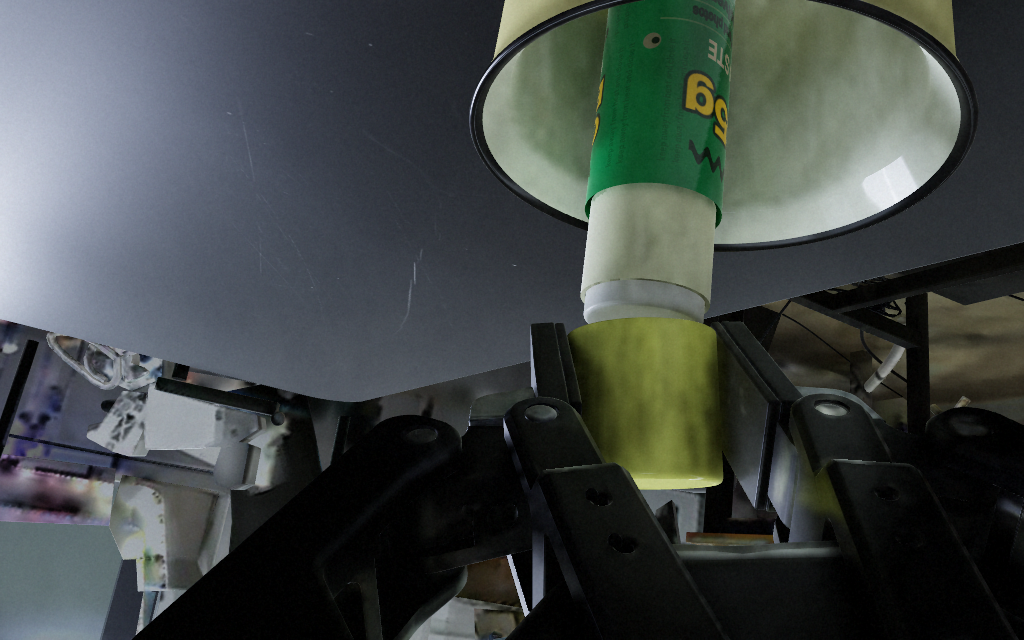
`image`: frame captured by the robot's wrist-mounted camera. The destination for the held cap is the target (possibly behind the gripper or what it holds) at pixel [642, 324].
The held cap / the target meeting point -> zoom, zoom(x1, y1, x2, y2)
zoom(510, 220, 820, 530)
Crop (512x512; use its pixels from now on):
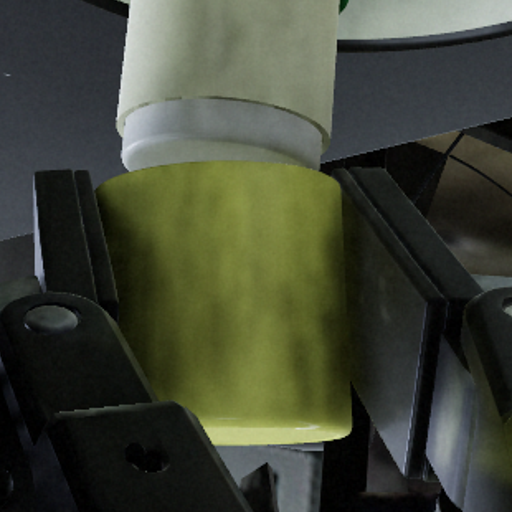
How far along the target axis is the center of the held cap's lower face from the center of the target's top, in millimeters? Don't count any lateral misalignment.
3 mm
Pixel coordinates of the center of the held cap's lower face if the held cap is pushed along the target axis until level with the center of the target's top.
[217, 166]
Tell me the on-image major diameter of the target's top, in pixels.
198 px
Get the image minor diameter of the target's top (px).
62 px
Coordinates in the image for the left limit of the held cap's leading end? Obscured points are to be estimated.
[93, 195]
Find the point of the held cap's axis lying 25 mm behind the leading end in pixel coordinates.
[221, 396]
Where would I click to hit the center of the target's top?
[218, 172]
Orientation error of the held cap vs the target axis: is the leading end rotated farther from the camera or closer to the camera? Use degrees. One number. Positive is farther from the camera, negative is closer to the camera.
-3
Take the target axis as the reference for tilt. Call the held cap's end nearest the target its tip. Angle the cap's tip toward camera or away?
away
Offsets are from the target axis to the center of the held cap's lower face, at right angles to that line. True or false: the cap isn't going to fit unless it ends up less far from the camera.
False
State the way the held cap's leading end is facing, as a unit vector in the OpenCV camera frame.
[0.01, -0.96, 0.27]
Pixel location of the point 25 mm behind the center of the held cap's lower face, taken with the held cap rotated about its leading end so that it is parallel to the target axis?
[195, 393]
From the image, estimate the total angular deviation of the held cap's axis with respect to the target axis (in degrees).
8 degrees
